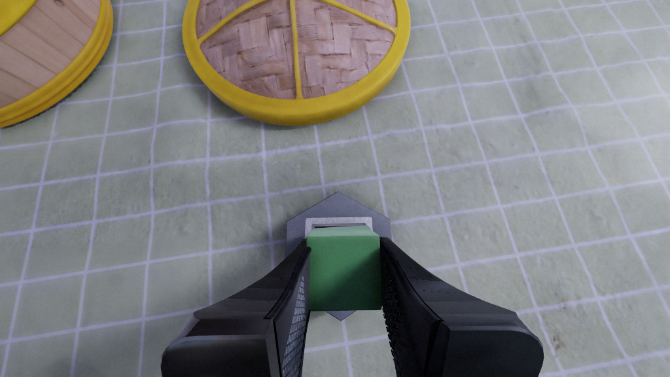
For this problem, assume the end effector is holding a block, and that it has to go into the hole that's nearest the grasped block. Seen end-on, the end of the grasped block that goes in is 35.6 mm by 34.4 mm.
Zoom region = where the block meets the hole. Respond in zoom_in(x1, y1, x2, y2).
zoom_in(300, 190, 420, 310)
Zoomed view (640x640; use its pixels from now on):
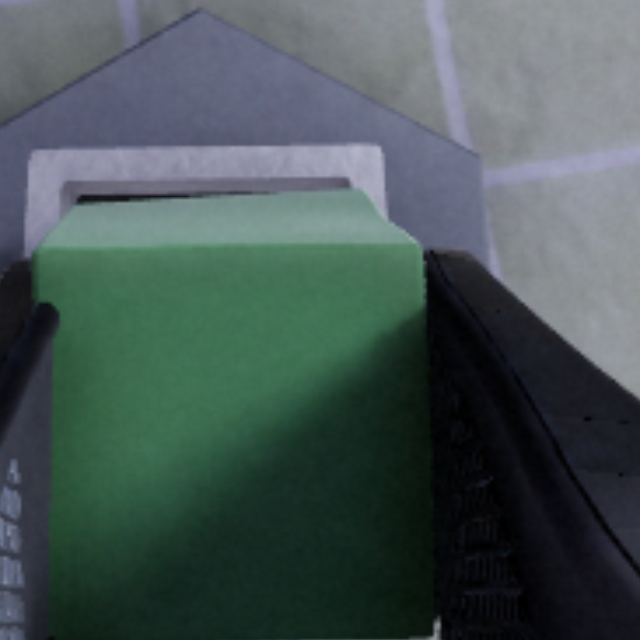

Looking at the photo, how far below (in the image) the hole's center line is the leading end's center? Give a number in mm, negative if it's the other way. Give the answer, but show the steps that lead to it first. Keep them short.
Leading end at (224, 342), hole at (208, 327)
Gap along the axis ≈ 6.6 mm
Pushed straight in, it lands at (222, 339)
Its miss has a component of 12.1 px toward the bottom of the picture
Scale that way ≈ 8.5 px/mm
Offset = 12.1 / 8.5 = 1.4 mm
Answer: 1.4

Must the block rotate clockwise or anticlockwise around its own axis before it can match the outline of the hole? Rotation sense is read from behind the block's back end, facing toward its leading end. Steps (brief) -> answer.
Across its leading end, its midline runs from (73, 348) to (375, 335)
Matched to the hole, that would run from (73, 344) to (375, 339)
So it's rolled about 2° anticlockwise
Answer: Clockwise

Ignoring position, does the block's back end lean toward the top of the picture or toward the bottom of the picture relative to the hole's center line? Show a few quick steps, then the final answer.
Leading end at (224, 342)
30 mm back along its center line: (231, 425)
If it were straight, that would be at (235, 355)
The difference has a component of 70.4 px toward the bottom of the picture
At about 11.55 px/mm, that's 70.4 / 11.55 = 6.1 mm
Its back end leans asin(6.1 / 30) = 12° that way, so its leading end points toward the top of the picture
Answer: Down

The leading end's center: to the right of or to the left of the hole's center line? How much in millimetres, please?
Right, 1.7 mm

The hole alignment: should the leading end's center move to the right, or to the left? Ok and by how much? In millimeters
Left, 1.7 mm
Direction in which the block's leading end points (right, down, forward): [0.01, 0.05, 1.00]
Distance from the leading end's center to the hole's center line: 2.2 mm
